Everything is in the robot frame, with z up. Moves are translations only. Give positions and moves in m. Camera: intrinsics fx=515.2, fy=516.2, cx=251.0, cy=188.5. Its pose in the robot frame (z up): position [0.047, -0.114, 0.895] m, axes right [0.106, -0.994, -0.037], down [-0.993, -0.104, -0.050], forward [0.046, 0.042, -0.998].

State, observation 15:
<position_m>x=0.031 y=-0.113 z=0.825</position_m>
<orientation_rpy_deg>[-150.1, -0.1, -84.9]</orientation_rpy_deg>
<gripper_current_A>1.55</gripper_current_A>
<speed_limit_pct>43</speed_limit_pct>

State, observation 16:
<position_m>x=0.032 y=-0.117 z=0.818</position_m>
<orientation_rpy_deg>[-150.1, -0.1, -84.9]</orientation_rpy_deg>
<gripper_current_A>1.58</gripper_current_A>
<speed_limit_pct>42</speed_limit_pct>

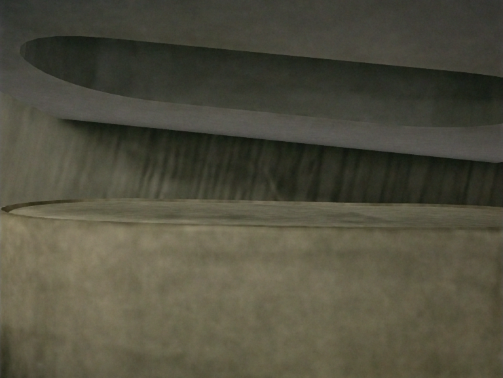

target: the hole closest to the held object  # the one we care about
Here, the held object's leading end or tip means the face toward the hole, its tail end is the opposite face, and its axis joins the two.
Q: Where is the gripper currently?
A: x=0.032 y=-0.117 z=0.818
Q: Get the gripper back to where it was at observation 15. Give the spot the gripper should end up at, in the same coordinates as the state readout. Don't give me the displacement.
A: x=0.031 y=-0.113 z=0.825
